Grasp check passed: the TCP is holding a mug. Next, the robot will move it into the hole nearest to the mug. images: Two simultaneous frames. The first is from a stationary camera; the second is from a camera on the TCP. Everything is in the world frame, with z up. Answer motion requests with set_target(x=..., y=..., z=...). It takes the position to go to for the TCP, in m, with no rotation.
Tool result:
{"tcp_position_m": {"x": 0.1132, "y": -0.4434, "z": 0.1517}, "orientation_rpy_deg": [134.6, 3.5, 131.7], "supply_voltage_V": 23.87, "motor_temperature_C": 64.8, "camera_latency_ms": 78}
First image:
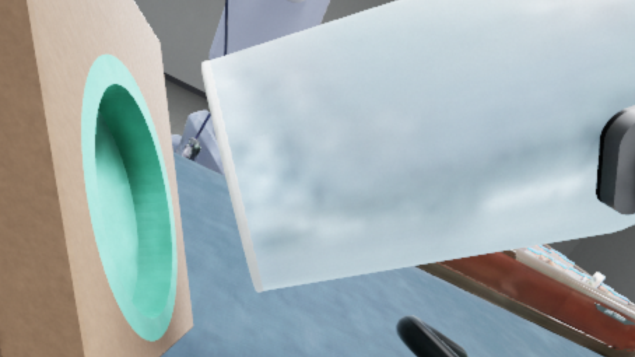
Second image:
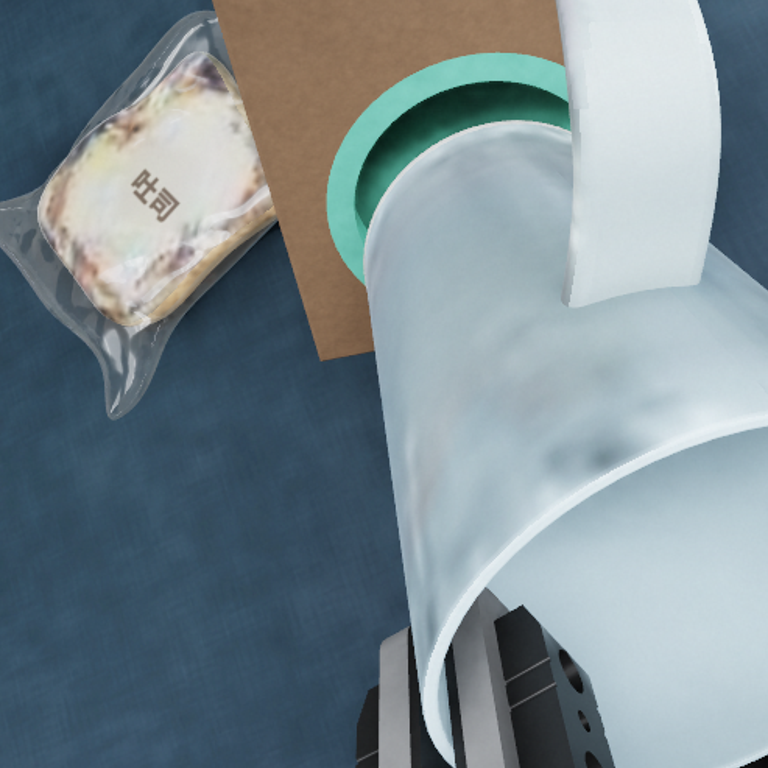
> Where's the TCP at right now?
{"x": 0.1132, "y": -0.4434, "z": 0.1517}
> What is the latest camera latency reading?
78 ms
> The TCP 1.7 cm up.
set_target(x=0.1132, y=-0.4434, z=0.1687)
